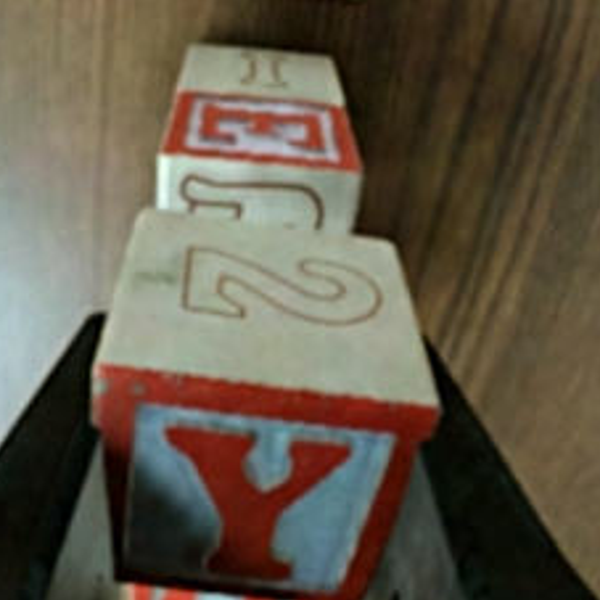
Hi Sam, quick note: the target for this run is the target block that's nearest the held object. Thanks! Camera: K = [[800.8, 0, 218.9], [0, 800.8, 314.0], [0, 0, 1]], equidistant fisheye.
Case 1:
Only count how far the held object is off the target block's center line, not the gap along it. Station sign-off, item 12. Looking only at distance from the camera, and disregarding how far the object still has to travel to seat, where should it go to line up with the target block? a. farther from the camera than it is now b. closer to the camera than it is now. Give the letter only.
a
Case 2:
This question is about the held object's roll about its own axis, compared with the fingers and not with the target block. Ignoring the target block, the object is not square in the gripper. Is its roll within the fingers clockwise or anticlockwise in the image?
Clockwise
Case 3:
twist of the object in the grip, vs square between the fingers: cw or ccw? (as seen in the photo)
cw
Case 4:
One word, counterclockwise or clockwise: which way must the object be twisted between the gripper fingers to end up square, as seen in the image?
counterclockwise
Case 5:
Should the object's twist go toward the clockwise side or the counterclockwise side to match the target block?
counterclockwise
